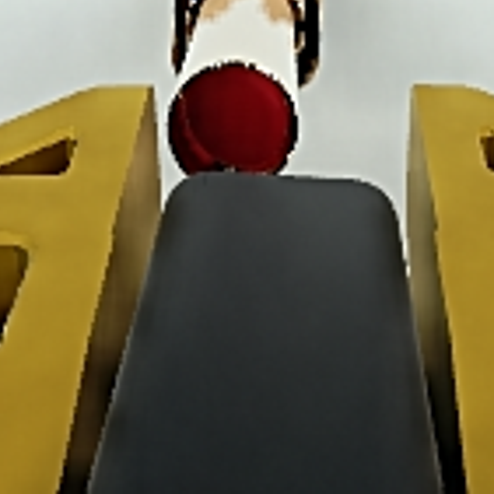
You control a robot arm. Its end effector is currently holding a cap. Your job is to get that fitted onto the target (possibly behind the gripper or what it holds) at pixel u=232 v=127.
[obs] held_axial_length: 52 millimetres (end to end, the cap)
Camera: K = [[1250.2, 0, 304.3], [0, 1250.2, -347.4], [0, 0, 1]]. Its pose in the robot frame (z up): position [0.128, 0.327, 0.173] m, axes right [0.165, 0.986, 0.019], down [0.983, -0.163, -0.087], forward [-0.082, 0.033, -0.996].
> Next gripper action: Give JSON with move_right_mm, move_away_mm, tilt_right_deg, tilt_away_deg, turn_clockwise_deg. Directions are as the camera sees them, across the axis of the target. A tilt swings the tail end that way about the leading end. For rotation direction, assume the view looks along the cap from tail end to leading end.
{"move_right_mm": -3.6, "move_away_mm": -7.5, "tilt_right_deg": 1, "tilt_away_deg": -4, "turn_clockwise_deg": 0}

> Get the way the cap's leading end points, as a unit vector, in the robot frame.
[-0.07, 0.03, -1.00]

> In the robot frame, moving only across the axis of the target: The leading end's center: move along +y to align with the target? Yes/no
no

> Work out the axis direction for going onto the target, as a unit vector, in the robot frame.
[0.00, 0.00, -1.00]

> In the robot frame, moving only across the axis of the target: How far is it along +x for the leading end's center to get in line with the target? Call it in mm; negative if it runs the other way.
-8.1

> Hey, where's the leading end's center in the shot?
[276, 294]

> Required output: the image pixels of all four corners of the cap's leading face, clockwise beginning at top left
[164, 168], [402, 181], [389, 421], [150, 408]

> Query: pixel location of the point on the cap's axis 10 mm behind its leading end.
[271, 386]

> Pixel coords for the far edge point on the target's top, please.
[228, 196]

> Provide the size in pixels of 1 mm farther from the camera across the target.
14.8

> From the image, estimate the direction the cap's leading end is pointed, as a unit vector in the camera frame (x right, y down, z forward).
[0.00, 0.02, 1.00]

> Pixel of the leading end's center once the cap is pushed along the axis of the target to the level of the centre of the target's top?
[276, 242]
